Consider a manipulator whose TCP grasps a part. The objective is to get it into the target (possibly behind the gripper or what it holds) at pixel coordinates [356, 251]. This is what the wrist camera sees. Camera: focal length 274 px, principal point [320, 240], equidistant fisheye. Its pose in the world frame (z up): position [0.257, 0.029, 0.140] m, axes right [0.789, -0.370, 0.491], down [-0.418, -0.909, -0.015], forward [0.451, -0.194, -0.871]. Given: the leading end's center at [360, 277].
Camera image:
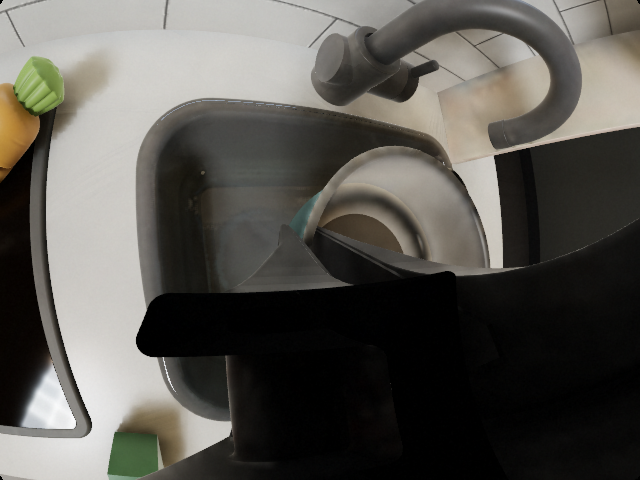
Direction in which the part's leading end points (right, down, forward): [-0.44, 0.10, 0.89]
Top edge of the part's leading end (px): [364, 200]
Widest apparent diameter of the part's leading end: 156 px
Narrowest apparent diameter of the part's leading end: 131 px
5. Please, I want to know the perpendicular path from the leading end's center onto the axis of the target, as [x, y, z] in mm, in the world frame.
[6.8, 13.8, 0.0]
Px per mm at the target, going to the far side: 1.3
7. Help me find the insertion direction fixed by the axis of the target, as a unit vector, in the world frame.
[0.00, 0.00, -1.00]
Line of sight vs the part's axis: 35°
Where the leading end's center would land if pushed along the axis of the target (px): [355, 276]
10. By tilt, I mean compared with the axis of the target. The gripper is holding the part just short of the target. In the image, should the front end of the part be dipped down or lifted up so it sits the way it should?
up
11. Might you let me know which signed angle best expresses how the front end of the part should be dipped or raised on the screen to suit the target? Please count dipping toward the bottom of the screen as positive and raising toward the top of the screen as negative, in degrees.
-4°
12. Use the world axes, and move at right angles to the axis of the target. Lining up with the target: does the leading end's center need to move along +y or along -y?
+y
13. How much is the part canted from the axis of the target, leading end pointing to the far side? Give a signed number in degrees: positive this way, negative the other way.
+4
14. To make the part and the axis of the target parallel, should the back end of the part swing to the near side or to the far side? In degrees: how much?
Far side, 4°
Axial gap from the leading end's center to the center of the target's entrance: 0.5 cm
